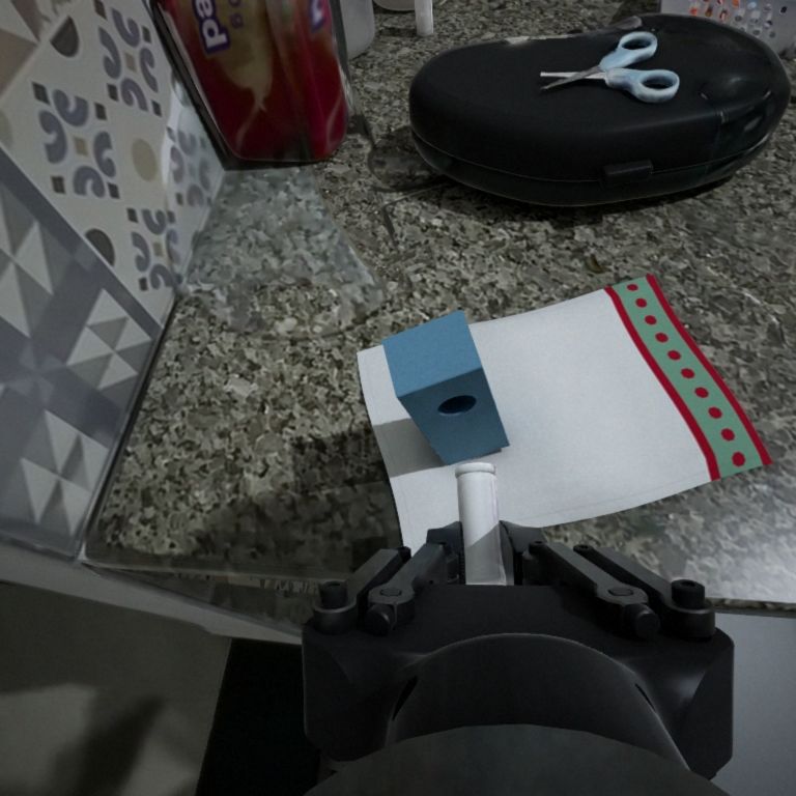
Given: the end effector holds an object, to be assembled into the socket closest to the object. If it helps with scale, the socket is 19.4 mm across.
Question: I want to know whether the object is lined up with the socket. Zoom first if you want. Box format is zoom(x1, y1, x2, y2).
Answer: zoom(270, 320, 600, 650)
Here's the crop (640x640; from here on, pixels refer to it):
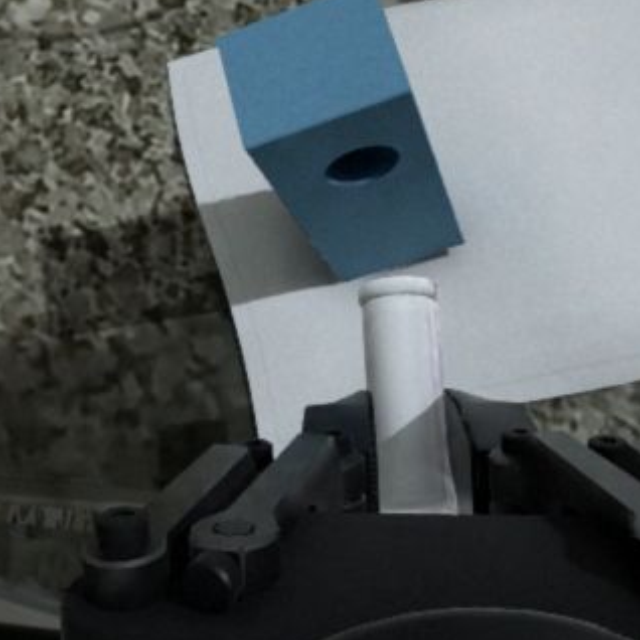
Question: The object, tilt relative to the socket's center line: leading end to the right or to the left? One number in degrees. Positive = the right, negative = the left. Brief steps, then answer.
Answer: Leading end at (397, 287)
30 mm back along its center line: (408, 421)
If it were straight, that would be at (437, 415)
The difference has a component of 30.3 px to the left
At about 4.66 px/mm, that's 30.3 / 4.66 = 6.5 mm
Its rear end leans asin(6.5 / 30) = 13° that way, so its leading end points to the right
Final answer: 13
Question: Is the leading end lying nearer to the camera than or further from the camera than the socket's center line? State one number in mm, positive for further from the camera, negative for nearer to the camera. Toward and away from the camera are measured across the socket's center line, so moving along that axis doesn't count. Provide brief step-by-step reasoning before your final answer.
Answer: Leading end at (397, 287), socket at (362, 166)
Gap along the axis ≈ 35.6 mm
Pushed straight in, it lands at (356, 155)
Its miss has a component of 11.9 px nearer to the camera
Scale that way ≈ 1.84 px/mm
Offset = 11.9 / 1.84 = 6.5 mm
Final answer: -6.5
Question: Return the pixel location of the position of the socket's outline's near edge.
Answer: (356, 149)
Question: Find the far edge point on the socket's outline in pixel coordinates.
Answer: (367, 182)
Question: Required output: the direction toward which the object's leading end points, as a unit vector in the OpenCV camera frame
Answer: [-0.01, -0.91, 0.42]
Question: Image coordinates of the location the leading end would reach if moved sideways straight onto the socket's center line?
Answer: (403, 296)
